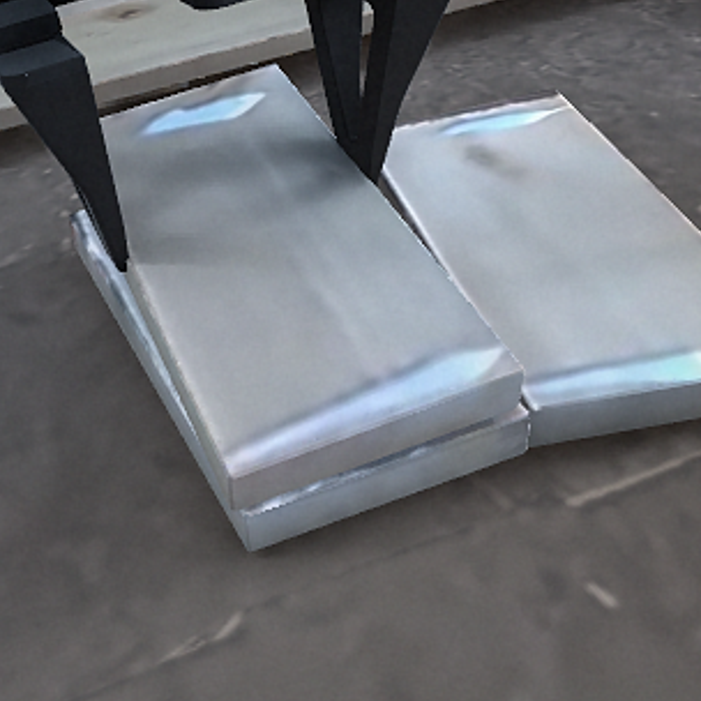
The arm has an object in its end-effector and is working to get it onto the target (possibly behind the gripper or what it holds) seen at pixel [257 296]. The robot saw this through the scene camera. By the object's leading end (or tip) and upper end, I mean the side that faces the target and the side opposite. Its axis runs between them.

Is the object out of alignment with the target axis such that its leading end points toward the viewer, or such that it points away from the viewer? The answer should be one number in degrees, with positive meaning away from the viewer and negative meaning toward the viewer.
7
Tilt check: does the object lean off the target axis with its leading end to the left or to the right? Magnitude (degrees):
2° left
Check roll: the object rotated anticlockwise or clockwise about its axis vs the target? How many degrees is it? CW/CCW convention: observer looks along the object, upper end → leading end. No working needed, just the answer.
3° clockwise
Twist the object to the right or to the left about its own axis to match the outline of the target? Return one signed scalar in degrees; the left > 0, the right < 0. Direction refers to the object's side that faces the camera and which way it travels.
-3
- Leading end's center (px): x=258, y=266
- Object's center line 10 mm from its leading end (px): x=257, y=241
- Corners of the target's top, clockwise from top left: x=61, y=214, x=264, y=148, x=532, y=412, x=247, y=523
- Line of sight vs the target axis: 52°
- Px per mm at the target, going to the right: 3.3
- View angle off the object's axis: 47°
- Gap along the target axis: 12.2 mm
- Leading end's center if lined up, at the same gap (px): x=254, y=264
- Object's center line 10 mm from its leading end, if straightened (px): x=256, y=239
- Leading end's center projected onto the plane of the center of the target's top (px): x=261, y=298
